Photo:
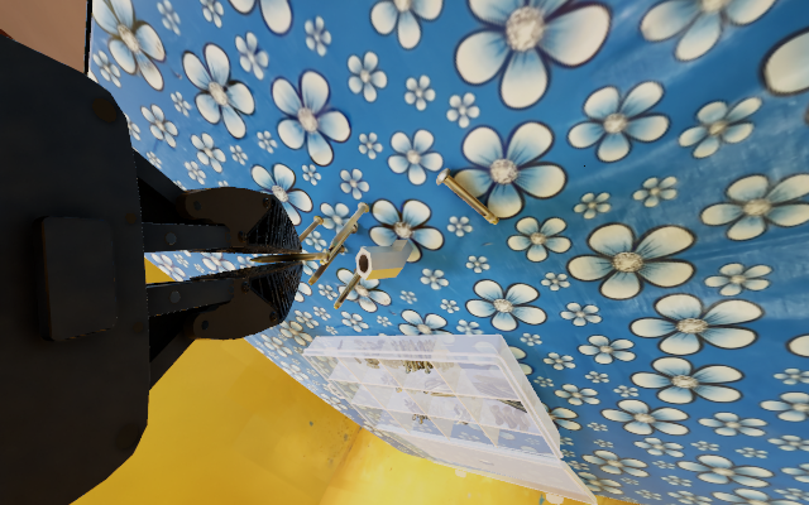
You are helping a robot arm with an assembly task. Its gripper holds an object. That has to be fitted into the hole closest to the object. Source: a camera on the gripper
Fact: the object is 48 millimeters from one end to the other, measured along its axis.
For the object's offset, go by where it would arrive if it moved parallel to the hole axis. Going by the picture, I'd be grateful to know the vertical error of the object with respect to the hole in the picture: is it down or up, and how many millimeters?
Up, 7.1 mm

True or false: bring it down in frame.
True

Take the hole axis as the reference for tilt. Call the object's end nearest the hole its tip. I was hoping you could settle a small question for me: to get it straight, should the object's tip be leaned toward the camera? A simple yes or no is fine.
No

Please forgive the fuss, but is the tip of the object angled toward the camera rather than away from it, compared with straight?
Yes

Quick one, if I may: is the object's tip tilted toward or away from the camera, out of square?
Toward
